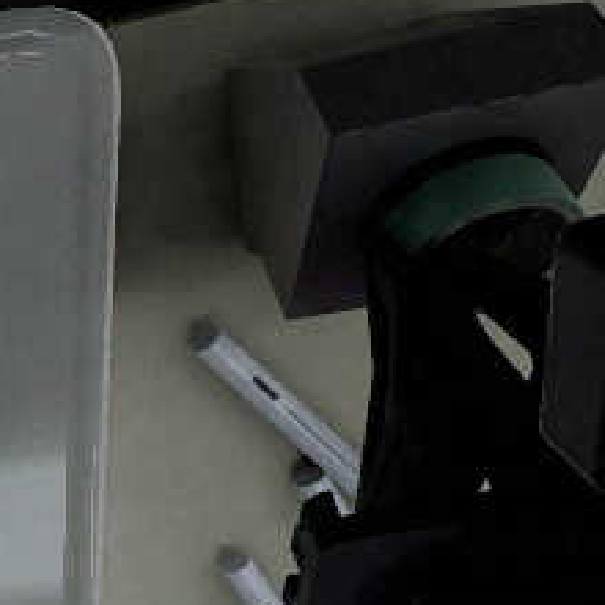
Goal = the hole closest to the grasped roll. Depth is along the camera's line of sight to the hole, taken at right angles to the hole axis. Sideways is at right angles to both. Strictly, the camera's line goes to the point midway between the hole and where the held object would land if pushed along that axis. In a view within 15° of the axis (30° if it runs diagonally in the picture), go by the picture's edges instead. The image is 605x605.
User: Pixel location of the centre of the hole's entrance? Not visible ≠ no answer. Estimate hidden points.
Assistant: (451, 209)
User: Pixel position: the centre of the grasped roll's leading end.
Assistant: (460, 220)
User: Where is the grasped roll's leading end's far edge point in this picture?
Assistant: (484, 261)
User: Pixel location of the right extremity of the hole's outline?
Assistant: (552, 157)
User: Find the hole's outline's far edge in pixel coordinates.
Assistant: (477, 253)
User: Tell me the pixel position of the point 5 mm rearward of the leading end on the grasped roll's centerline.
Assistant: (468, 232)
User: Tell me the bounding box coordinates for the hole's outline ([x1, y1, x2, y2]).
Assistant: [356, 136, 554, 271]
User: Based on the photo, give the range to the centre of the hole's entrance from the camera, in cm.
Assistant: 34.3 cm
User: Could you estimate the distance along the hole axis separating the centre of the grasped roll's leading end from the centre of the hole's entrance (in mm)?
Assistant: 3.2 mm
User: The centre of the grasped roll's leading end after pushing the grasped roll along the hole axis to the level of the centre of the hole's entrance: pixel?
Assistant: (456, 213)
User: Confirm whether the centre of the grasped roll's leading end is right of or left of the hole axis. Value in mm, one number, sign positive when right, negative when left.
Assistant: +0.4
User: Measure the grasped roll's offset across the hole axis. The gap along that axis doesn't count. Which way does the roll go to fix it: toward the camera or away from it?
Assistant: Toward the camera, 2.5 mm.
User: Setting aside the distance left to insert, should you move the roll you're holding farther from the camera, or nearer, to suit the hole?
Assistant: Nearer
